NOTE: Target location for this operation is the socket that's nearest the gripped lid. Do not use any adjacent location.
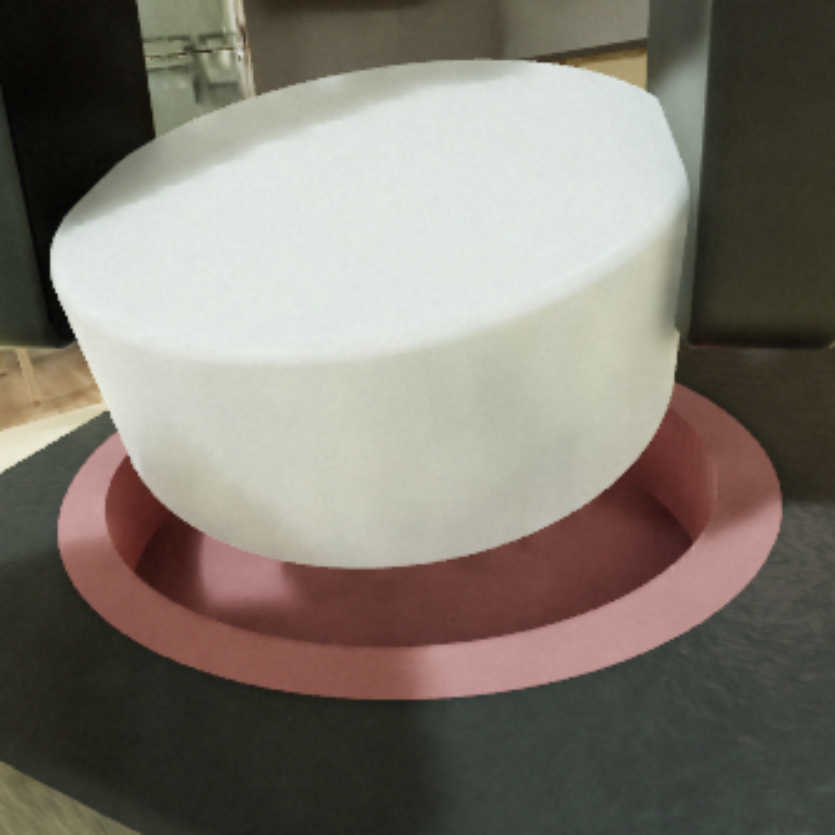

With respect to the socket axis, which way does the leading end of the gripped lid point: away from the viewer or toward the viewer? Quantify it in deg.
18° away
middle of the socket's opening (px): (388, 444)
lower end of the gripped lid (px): (377, 348)
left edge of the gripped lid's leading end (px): (130, 381)
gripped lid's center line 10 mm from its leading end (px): (360, 245)
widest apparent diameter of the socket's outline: 613 px
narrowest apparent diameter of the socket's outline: 295 px
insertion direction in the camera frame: [0.13, 0.94, 0.30]
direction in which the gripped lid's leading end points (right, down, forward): [0.21, 0.79, 0.57]
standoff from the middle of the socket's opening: 9.3 mm
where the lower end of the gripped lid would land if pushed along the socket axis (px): (386, 447)
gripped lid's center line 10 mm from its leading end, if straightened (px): (365, 230)
